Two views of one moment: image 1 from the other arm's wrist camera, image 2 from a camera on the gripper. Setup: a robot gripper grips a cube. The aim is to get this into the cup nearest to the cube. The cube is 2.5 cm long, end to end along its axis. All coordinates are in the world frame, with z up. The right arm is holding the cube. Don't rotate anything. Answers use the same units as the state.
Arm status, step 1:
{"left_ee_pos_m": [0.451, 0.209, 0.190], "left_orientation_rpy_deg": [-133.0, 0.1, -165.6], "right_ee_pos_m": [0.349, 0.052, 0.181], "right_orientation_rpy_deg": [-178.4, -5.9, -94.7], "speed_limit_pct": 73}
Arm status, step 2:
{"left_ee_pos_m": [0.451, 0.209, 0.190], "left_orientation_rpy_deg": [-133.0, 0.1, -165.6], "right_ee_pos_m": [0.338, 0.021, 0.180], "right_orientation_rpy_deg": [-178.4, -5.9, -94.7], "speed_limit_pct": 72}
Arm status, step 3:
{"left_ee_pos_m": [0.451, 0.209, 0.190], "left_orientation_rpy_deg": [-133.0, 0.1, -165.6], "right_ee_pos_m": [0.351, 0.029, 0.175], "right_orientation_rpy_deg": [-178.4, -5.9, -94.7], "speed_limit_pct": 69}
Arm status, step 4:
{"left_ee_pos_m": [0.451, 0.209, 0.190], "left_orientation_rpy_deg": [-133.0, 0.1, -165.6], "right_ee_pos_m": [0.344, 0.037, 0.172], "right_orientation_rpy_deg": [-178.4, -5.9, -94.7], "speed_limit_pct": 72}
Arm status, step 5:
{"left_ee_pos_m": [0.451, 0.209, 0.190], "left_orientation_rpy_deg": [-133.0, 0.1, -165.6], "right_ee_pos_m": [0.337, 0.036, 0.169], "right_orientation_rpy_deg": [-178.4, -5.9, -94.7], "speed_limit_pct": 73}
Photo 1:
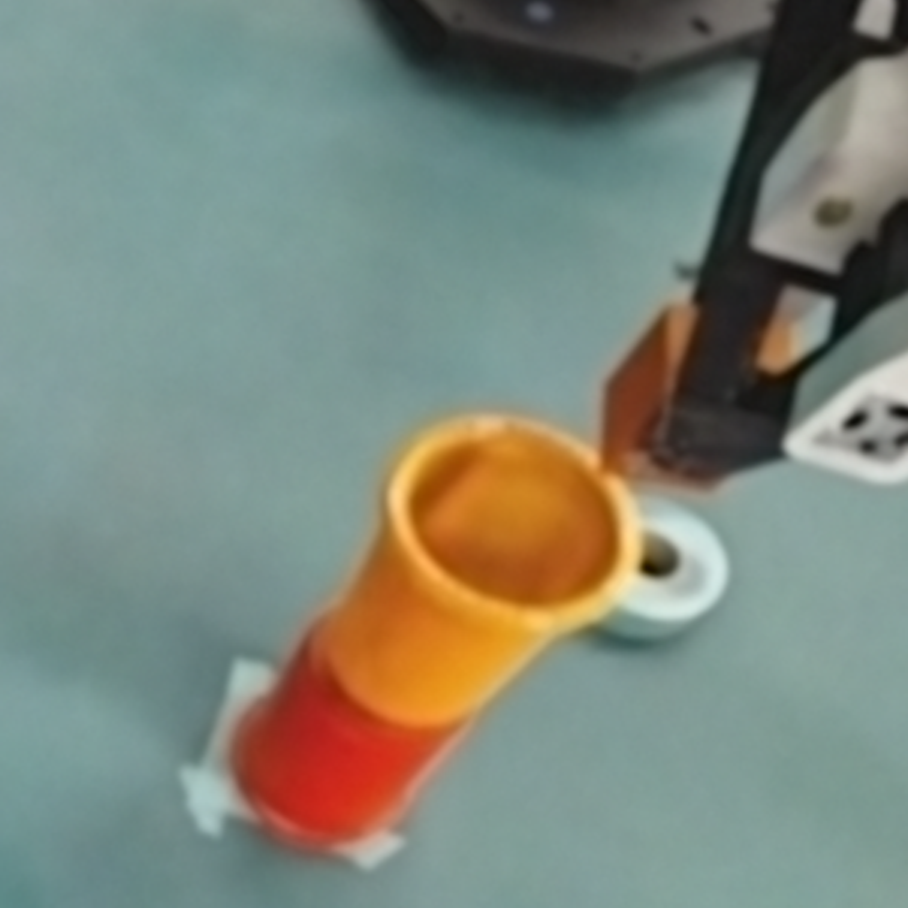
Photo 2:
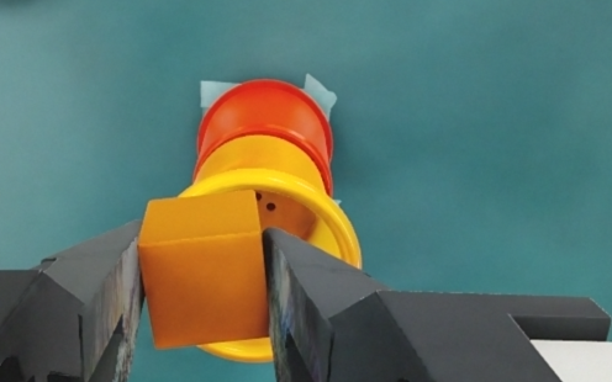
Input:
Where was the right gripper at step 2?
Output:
[0.338, 0.021, 0.180]
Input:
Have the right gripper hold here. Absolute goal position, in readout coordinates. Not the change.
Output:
[0.337, 0.036, 0.169]
